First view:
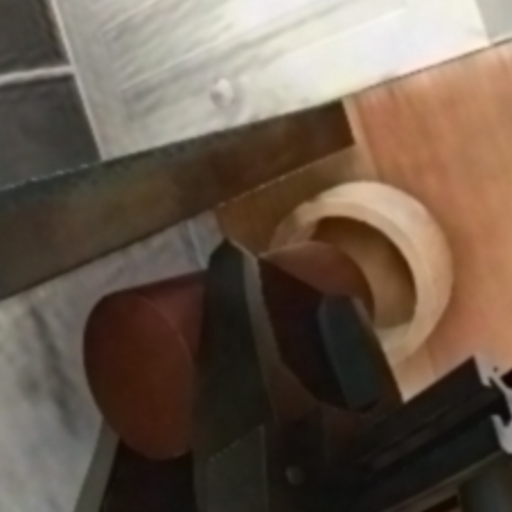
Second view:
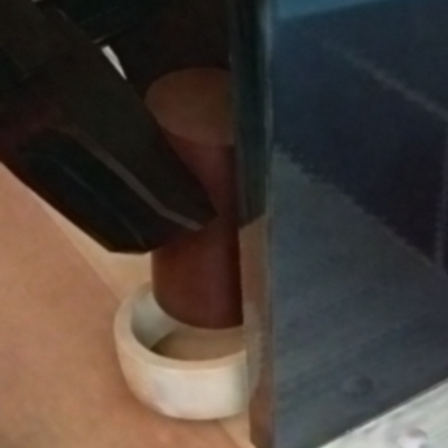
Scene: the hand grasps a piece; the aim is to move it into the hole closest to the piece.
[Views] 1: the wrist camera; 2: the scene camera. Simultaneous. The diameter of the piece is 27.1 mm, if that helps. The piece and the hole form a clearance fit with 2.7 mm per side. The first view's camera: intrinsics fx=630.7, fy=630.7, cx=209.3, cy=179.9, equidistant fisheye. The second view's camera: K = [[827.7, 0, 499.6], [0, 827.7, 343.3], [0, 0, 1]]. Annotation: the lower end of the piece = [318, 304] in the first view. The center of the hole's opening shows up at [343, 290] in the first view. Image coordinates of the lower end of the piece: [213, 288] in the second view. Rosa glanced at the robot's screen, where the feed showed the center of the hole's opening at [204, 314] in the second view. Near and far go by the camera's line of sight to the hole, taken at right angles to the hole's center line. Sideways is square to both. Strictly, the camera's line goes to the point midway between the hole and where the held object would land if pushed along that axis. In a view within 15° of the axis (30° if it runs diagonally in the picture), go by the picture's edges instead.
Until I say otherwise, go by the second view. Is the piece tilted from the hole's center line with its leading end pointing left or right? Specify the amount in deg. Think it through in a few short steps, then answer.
Leading end at [213, 288]
50 mm back along its center line: [219, 107]
If it were straight, that would be at [184, 90]
The difference has a component of 32.1 px right
At about 5.3 px/mm, that's 32.1 / 5.3 = 6.1 mm
Its tail end leans asin(6.1 / 50) = 7° that way, so its leading end points left
Answer: 7° left

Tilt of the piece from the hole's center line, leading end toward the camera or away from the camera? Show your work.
If it were straight, the piece would be seen about 53° from end-on
It's seen about 46° from end-on
Its tail end leans 53 - 46 = 7° toward the camera, so its leading end points away from the camera
Answer: Away

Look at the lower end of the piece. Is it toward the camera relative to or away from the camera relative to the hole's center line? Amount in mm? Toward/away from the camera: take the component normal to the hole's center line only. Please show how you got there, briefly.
The second view: leading end at [213, 288], hole at [204, 314]
The first view: leading end at [318, 304], hole at [343, 290]
Let g be the gap along the axis, d the offset away from the second view's camera, and s the offset to the right in the second view
s ≈ 2.9 mm
In the second view it looks 5.7 mm out along the axis: 0.78 g + 0.63 d - 0.01 s = 5.7
In the first view it looks -1.1 mm across the axis (down is positive): 0.64 d - 0.77 s = -1.1
Solving: g = 5.9 mm, d = 1.8 mm
Answer: 1.8 mm away

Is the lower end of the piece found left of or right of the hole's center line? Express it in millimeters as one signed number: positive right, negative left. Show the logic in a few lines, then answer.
Leading end at [213, 288], hole at [204, 314]
Gap along the axis ≈ 5.9 mm
Pushed straight in, it lands at [216, 308]
Its miss has a component of 12.5 px right
Scale that way ≈ 4.36 px/mm
Offset = 12.5 / 4.36 = 2.9 mm
Answer: 2.9
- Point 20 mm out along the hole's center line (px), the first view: [299, 328]
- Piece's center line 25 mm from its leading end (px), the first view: [243, 336]
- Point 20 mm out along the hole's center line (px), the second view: [193, 245]
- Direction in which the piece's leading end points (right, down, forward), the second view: [-0.27, 0.67, 0.69]
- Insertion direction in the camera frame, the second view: [-0.11, 0.75, 0.65]
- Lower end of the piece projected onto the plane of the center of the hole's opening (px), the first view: [331, 294]
